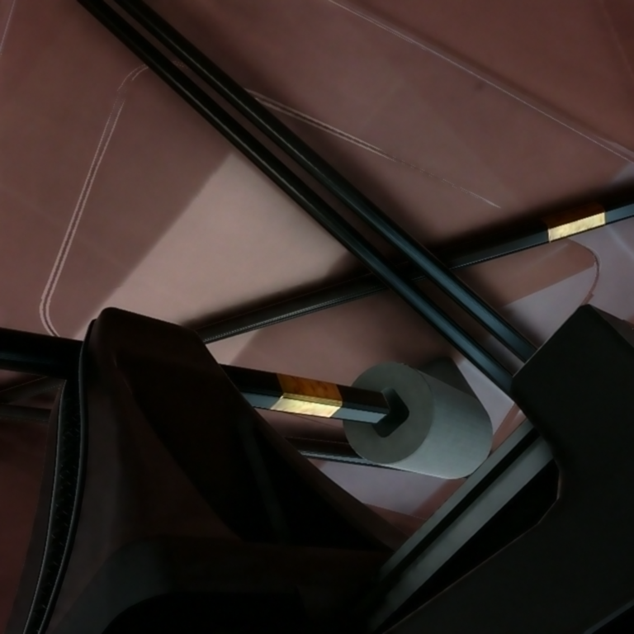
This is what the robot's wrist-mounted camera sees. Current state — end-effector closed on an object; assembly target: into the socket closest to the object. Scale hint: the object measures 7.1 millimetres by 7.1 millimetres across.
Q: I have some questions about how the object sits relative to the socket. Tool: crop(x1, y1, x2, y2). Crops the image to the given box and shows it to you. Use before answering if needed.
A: crop(310, 350, 460, 500)
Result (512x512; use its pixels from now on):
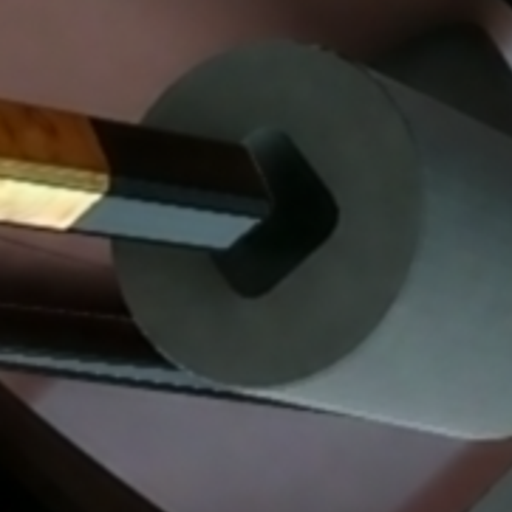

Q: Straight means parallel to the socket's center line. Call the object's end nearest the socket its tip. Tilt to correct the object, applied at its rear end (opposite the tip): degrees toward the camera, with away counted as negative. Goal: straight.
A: 12°

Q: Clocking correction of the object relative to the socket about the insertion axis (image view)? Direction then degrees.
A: CCW 9 deg

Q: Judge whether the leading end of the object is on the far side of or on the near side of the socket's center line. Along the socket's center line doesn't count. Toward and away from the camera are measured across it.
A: Near side

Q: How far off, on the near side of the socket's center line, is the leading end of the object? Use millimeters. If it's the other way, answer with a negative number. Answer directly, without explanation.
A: 3.1

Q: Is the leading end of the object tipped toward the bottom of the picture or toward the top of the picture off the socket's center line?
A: Up

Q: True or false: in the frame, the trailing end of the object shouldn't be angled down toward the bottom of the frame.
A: True

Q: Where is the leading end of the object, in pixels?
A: (234, 198)

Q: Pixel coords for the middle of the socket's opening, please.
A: (259, 211)

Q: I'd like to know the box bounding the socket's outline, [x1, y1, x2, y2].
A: [172, 113, 350, 311]

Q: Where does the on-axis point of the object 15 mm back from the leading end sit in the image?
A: (98, 177)

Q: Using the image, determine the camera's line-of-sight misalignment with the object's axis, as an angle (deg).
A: 42 degrees

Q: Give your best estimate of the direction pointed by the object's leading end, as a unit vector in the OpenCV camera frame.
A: [0.72, 0.19, 0.67]

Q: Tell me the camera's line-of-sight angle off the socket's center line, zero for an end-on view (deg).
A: 29 degrees

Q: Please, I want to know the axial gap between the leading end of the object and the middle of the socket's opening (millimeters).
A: 10.0 mm

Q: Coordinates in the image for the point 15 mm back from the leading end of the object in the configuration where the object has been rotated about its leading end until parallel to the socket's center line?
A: (137, 164)

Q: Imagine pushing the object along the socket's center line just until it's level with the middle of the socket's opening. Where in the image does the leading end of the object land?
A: (293, 218)
